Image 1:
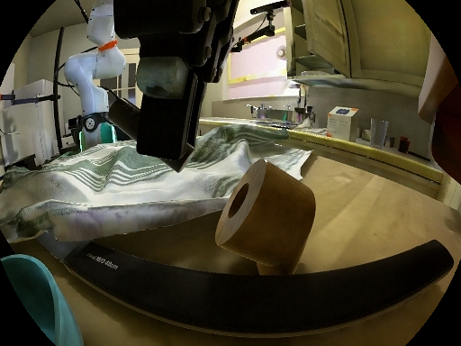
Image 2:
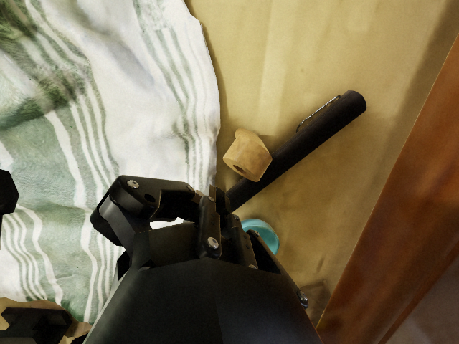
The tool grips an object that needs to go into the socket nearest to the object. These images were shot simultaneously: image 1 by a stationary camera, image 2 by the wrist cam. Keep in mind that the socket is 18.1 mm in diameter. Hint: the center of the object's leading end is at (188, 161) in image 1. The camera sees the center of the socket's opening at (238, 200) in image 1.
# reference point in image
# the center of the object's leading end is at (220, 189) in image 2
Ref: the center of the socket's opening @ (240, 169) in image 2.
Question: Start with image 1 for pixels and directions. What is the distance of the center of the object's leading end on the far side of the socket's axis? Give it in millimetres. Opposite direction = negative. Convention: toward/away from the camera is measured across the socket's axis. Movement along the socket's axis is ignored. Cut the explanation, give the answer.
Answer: 5.5
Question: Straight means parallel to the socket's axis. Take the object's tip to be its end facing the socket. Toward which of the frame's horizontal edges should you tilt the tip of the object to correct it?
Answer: Toward the top edge
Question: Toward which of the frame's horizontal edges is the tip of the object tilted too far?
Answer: Toward the bottom edge
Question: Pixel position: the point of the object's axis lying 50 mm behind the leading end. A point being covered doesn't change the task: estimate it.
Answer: (116, 108)
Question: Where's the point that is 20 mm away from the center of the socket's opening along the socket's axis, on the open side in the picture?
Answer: (198, 178)
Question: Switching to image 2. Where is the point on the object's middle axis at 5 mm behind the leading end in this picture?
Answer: (217, 193)
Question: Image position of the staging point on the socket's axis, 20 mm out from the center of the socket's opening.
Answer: (229, 186)
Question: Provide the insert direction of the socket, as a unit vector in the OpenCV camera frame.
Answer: [0.55, -0.82, 0.17]
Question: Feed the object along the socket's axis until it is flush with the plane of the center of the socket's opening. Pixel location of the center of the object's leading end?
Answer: (235, 166)
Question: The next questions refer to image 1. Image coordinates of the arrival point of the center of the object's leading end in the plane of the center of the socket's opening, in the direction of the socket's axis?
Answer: (240, 191)
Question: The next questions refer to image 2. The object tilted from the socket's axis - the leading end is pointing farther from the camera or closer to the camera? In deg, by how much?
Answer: farther, 6°
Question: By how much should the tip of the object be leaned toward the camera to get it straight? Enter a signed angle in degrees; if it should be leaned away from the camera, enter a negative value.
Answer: 6°
